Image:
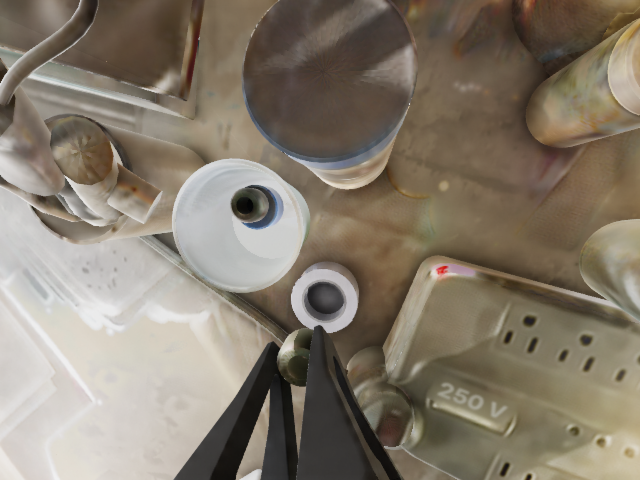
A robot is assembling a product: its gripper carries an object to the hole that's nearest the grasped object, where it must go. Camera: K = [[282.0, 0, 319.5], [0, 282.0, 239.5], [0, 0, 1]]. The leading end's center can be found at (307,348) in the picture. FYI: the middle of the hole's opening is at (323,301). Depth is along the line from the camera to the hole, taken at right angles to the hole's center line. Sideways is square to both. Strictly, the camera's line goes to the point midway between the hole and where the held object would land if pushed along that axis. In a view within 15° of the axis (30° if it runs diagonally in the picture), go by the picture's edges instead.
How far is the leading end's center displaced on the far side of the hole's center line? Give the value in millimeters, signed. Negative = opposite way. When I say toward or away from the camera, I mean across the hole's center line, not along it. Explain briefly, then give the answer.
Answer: Leading end at (307,348), hole at (323,301)
Gap along the axis ≈ 29.0 mm
Pushed straight in, it lands at (316,323)
Its miss has a component of 23.7 px to the far side
Scale that way ≈ 1.51 px/mm
Offset = 23.7 / 1.51 = 15.7 mm
Answer: 15.7
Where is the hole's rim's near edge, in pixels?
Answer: (331,283)
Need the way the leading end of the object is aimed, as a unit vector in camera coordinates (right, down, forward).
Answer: [0.14, -0.15, 0.98]
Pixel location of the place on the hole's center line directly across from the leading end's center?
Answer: (315,321)
